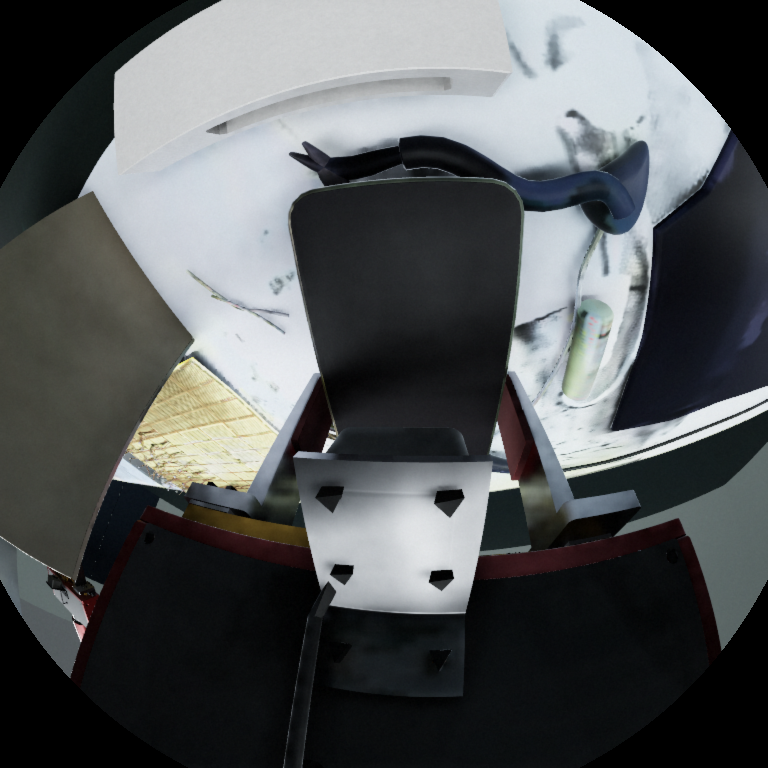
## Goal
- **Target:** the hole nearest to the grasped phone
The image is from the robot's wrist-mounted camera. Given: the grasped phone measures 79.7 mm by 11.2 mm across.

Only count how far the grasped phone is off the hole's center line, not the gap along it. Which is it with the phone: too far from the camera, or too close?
Too far from the camera, 4 mm.
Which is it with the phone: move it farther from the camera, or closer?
Move it closer to the camera, 4 mm.
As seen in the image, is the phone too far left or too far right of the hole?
Too far right
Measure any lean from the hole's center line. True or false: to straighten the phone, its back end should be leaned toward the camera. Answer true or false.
true
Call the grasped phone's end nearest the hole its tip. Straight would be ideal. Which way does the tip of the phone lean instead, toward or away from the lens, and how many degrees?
Toward the lens, 2.6°
